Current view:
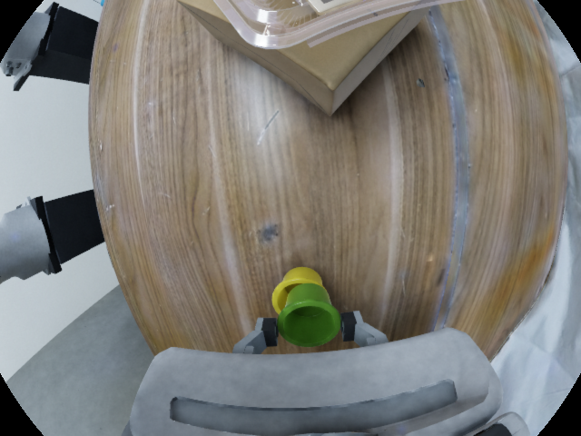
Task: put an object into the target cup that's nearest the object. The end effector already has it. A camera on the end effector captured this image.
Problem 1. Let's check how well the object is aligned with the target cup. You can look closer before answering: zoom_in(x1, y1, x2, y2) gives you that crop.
zoom_in(250, 230, 360, 340)
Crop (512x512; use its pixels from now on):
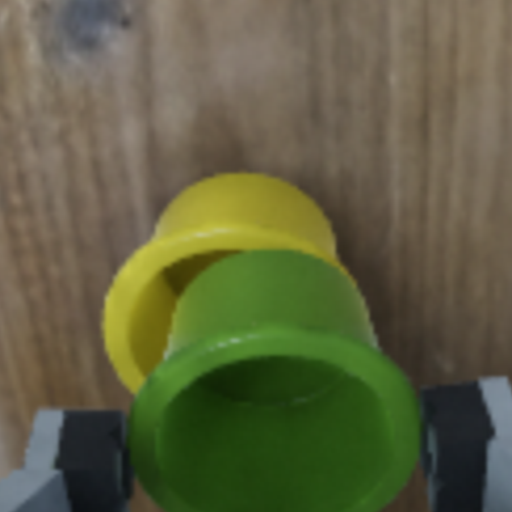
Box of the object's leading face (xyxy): [172, 246, 368, 405]
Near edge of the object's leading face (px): (279, 246)
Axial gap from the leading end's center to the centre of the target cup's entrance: 4.0 mm
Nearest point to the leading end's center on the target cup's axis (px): (232, 353)
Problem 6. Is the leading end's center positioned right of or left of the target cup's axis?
Right
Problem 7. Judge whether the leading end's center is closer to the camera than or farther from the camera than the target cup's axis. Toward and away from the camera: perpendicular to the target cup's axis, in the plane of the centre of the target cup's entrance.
Closer
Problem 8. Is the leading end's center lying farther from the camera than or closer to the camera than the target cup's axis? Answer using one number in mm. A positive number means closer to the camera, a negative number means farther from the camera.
6.6
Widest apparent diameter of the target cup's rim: 214 px
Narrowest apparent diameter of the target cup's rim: 169 px
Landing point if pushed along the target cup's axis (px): (271, 318)
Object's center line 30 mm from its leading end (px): (274, 427)
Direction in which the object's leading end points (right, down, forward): [0.05, -0.25, 0.97]
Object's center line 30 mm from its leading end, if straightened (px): (263, 428)
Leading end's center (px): (270, 330)
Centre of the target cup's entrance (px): (234, 341)
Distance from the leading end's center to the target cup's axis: 9.8 mm
